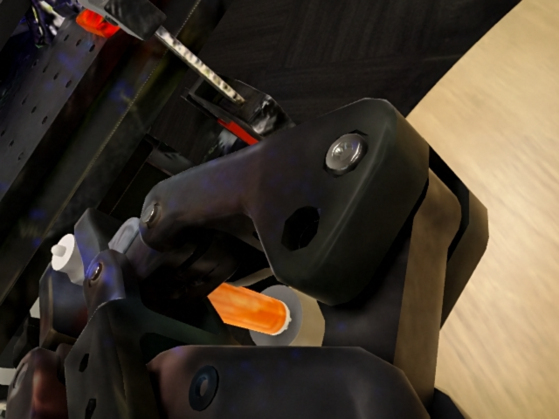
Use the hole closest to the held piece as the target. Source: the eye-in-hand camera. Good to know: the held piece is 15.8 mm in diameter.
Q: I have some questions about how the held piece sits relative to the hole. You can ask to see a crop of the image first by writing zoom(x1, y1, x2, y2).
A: zoom(170, 240, 340, 410)
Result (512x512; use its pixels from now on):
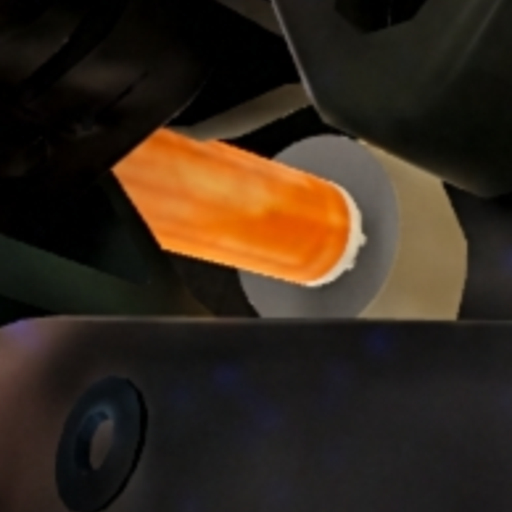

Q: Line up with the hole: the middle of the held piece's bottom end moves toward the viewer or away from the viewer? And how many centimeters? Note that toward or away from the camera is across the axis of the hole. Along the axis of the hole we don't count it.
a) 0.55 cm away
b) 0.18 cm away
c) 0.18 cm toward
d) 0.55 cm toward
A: a

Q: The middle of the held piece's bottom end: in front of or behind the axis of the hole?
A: In front

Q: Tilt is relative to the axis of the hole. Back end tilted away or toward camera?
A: away

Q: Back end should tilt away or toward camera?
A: toward

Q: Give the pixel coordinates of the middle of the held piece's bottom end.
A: [335, 238]

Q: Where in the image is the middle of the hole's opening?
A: [314, 232]

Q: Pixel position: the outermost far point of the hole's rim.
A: [272, 219]

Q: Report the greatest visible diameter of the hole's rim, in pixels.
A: 112 px

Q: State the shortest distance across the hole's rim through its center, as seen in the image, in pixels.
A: 88 px

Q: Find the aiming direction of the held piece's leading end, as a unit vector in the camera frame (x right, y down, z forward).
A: [0.58, 0.37, 0.73]

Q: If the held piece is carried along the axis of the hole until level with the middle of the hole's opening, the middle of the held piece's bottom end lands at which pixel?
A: [341, 240]

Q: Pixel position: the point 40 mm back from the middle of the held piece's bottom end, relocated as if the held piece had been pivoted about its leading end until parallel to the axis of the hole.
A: [171, 186]
